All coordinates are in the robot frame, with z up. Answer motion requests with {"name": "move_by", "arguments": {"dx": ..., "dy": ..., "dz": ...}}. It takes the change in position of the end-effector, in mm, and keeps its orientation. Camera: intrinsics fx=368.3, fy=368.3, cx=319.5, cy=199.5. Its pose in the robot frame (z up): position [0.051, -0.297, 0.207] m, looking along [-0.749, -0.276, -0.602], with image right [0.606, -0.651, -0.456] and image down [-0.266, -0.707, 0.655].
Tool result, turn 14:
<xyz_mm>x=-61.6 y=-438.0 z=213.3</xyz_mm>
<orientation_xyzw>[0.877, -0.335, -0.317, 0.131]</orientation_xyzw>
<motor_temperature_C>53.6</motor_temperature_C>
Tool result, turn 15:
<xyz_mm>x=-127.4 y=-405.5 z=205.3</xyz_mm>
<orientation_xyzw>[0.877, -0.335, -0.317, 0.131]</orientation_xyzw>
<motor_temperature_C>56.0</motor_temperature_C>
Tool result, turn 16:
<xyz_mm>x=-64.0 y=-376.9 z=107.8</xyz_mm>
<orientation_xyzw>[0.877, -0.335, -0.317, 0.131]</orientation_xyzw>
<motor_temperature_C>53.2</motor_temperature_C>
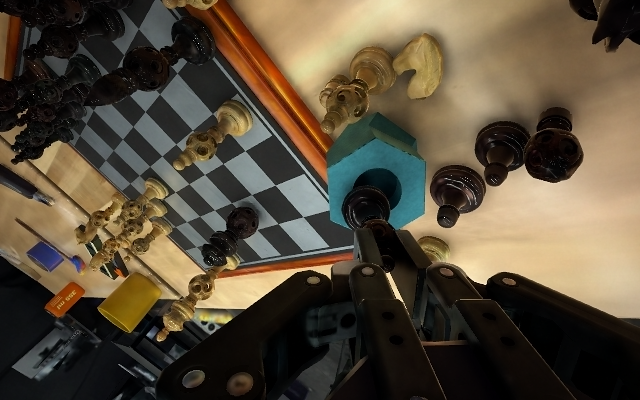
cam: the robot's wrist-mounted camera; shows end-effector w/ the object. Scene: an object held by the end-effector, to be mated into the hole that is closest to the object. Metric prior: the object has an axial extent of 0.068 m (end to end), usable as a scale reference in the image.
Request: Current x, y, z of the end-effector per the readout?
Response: x=-64.0 y=-376.9 z=107.8
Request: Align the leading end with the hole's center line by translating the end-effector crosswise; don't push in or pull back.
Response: {"name": "move_by", "arguments": {"dx": 8.8, "dy": 2.1, "dz": -6.4}}
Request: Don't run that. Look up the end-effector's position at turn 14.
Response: x=-61.6 y=-438.0 z=213.3
